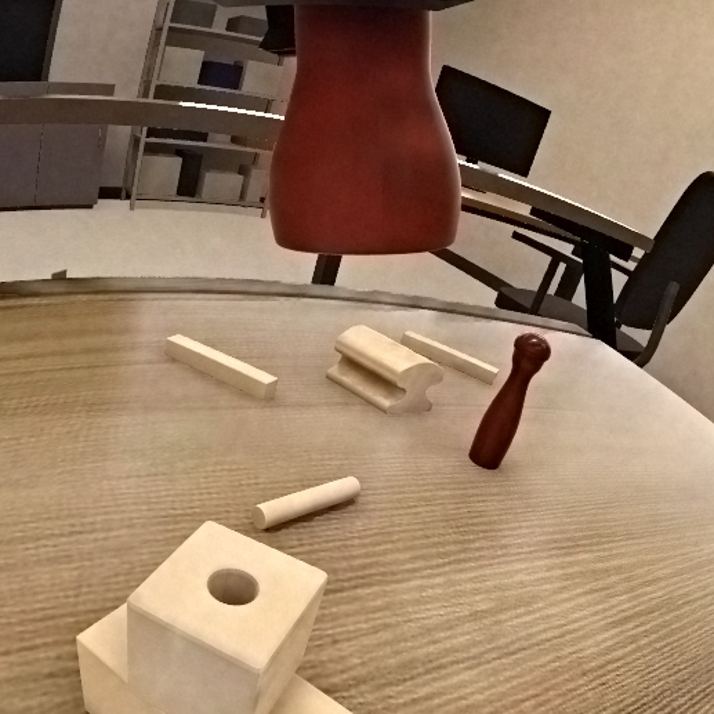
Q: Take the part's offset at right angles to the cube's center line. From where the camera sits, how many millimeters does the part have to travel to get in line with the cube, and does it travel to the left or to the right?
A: 7.9 mm, to the left

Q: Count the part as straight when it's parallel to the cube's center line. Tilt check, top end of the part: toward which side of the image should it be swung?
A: Right
